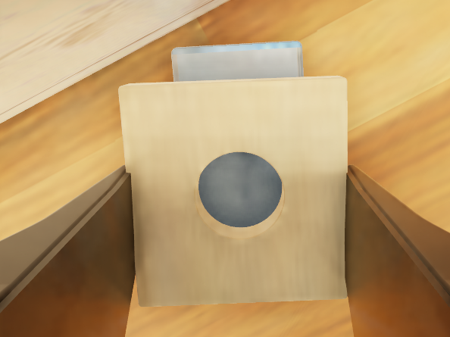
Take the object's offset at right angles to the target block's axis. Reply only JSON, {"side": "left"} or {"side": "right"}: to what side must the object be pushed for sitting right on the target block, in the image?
{"side": "right"}

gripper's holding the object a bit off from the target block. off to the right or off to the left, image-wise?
to the left

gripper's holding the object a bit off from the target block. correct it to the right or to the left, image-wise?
to the right

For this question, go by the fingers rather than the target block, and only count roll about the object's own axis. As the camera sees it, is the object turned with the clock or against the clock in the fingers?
against

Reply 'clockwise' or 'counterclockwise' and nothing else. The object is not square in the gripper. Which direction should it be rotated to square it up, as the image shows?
clockwise

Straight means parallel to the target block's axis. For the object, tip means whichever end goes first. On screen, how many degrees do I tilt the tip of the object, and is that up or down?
2°, down

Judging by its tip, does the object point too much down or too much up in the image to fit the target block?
up

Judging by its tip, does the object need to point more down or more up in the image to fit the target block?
down

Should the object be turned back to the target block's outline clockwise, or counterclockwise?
counterclockwise
